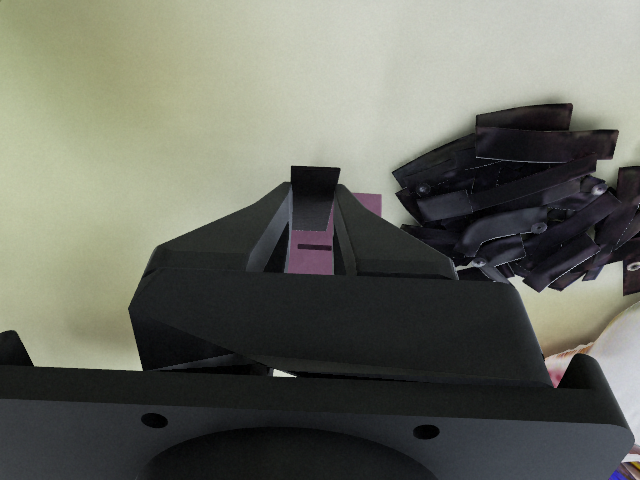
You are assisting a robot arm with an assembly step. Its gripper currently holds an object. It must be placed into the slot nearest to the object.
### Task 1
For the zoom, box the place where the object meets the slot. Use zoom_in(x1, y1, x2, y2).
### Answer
zoom_in(260, 150, 380, 270)
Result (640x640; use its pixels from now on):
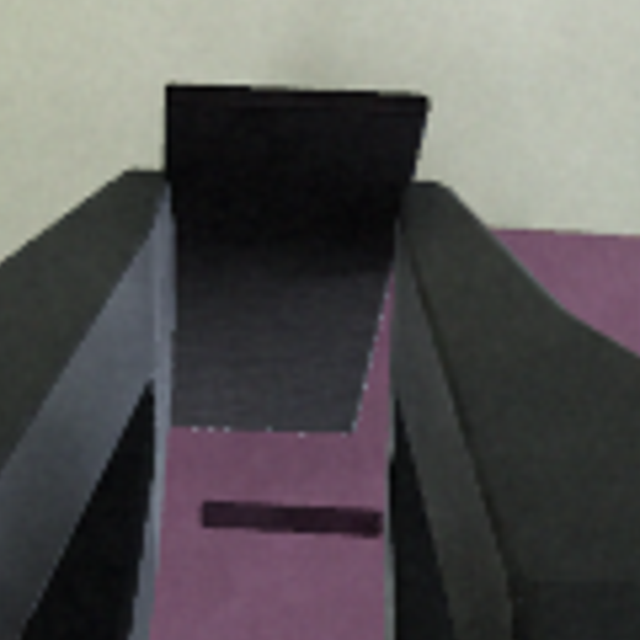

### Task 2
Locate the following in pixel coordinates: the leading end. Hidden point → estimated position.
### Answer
(256, 424)

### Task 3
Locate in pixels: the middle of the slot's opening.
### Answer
(291, 518)

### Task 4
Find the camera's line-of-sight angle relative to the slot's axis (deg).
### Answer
17°

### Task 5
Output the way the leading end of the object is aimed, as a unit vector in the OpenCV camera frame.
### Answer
[-0.06, 0.30, 0.95]

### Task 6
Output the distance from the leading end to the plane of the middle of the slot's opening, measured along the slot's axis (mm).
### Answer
30.2 mm

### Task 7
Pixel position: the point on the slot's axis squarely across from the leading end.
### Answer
(305, 406)

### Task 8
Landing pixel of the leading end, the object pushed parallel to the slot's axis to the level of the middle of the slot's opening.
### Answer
(248, 534)

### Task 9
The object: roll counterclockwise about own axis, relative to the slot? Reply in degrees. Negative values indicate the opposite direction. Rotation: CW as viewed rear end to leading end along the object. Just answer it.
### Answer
1

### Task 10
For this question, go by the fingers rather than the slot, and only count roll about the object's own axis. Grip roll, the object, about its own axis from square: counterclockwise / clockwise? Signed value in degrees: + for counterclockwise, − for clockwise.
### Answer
1

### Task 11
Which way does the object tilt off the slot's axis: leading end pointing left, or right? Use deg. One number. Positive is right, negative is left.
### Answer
-1

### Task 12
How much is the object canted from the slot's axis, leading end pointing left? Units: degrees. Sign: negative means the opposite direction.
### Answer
1

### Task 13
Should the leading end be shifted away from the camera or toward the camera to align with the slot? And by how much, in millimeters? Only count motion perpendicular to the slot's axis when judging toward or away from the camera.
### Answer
Away, 1.8 mm

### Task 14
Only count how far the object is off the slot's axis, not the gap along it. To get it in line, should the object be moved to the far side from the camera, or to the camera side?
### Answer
To the far side from the camera, 1.8 mm.

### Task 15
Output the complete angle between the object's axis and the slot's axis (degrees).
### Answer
1°
